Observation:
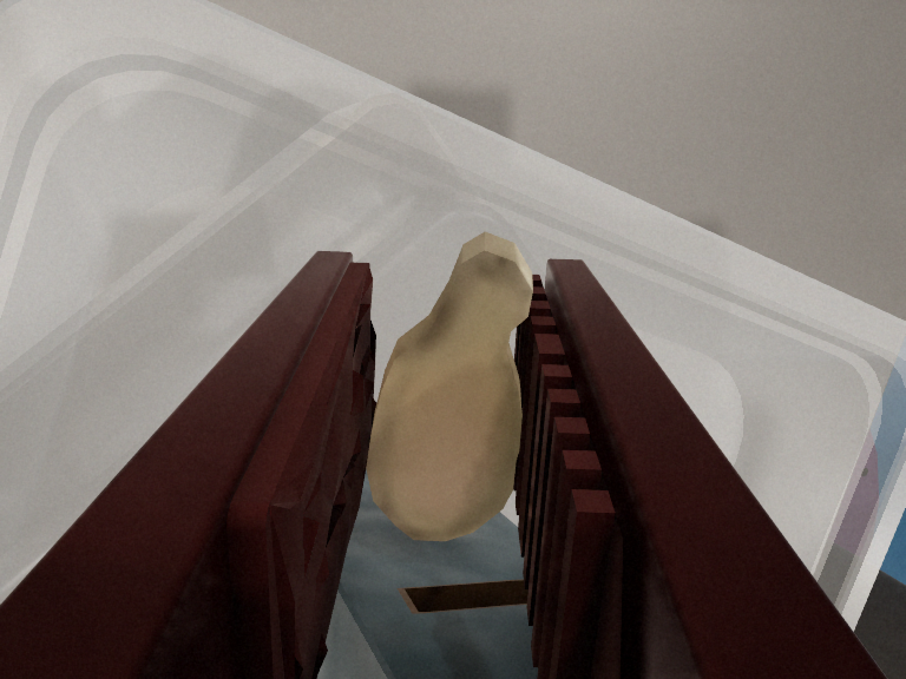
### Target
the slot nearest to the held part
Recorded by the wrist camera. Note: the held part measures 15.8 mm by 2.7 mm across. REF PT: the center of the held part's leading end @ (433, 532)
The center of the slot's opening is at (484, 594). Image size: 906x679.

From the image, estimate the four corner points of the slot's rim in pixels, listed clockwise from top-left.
(401, 588), (539, 578), (562, 600), (419, 612)
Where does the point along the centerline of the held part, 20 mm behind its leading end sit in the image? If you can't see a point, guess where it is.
(463, 384)
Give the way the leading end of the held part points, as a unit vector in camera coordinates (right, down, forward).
[-0.15, 0.84, 0.52]
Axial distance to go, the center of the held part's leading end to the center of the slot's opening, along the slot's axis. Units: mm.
6.3 mm
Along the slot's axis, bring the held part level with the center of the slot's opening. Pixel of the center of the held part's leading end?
(423, 585)
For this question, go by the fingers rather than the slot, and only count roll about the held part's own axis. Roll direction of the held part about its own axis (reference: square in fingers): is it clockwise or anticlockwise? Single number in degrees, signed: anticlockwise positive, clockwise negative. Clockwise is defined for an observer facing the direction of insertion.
+5
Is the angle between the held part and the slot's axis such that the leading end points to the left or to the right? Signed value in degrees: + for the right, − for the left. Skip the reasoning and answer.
-2
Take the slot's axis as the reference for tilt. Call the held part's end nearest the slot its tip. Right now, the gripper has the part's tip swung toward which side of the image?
Left
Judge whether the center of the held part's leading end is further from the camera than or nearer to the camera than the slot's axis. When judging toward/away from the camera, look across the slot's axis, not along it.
Nearer
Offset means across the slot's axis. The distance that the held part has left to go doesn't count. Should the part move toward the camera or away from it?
away
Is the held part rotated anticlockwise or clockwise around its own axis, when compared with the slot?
Clockwise
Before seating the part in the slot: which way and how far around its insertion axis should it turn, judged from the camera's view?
counterclockwise 18°
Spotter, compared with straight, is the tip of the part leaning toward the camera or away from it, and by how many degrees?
Away from the camera, 23°
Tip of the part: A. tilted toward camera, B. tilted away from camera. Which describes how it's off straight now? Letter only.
B
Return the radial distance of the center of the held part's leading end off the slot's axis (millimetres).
6.8 mm
